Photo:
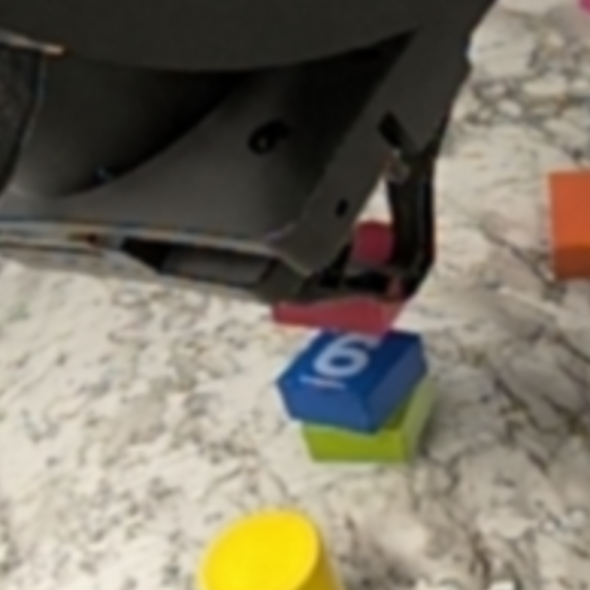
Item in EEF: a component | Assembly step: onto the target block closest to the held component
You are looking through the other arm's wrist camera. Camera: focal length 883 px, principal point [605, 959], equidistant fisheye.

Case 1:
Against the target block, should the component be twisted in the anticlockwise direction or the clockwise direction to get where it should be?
clockwise
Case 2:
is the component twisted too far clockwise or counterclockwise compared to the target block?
counterclockwise
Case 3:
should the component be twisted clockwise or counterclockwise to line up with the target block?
clockwise
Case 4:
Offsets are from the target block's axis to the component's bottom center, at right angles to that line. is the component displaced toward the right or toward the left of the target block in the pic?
toward the right
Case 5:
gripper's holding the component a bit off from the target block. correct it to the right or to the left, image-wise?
to the left
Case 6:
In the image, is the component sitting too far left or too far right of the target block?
Right
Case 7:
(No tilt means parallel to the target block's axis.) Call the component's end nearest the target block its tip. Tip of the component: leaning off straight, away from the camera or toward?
Away
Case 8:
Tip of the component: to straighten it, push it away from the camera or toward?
Toward
